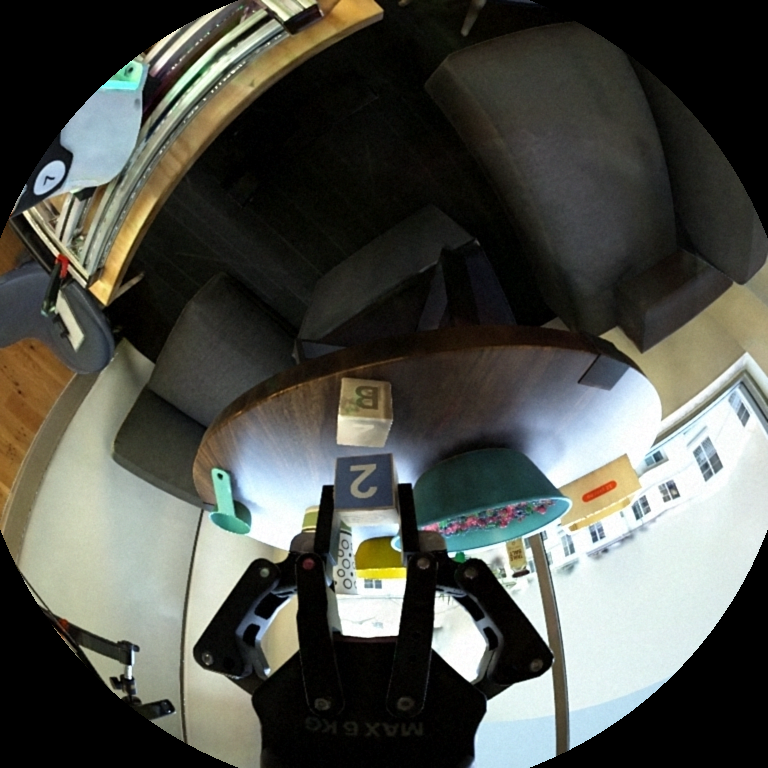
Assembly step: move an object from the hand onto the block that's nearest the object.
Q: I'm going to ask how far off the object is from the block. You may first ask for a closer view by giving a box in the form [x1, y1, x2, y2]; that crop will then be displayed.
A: [250, 350, 440, 540]
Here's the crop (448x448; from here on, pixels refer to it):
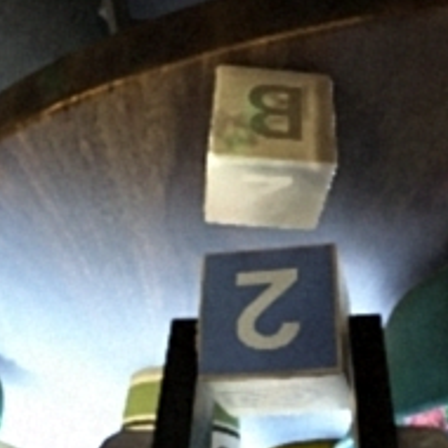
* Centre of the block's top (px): (266, 196)
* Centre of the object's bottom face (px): (280, 276)
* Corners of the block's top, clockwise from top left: (208, 154), (338, 164), (315, 231), (203, 223)
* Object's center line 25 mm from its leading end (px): (281, 379)
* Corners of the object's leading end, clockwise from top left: (200, 251), (336, 239), (350, 297), (233, 306)
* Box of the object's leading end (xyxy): [200, 239, 350, 306]
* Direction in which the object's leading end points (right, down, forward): [-0.03, -0.72, 0.69]
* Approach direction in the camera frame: [-0.04, -0.72, 0.70]
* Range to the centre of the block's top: 16.3 cm
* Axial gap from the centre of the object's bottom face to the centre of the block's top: 20 mm
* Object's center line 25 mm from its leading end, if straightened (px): (281, 378)
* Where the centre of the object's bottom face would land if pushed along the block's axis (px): (279, 205)

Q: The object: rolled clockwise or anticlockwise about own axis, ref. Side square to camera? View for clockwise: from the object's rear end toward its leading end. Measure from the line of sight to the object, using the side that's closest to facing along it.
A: Anticlockwise

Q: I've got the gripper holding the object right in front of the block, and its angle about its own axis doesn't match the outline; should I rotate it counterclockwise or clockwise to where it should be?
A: Rotate it 18° clockwise.

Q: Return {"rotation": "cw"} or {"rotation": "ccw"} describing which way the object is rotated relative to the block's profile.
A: {"rotation": "ccw"}

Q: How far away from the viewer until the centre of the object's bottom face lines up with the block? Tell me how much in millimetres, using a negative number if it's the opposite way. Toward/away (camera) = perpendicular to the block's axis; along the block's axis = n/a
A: -4

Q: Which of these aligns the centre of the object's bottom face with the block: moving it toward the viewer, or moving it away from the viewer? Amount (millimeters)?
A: Toward, 4 mm

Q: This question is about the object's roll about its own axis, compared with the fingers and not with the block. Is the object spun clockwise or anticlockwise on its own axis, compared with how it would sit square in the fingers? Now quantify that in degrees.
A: Anticlockwise, 6 degrees

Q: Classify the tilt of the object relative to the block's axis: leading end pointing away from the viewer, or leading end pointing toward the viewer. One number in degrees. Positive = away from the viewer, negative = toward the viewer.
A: -1
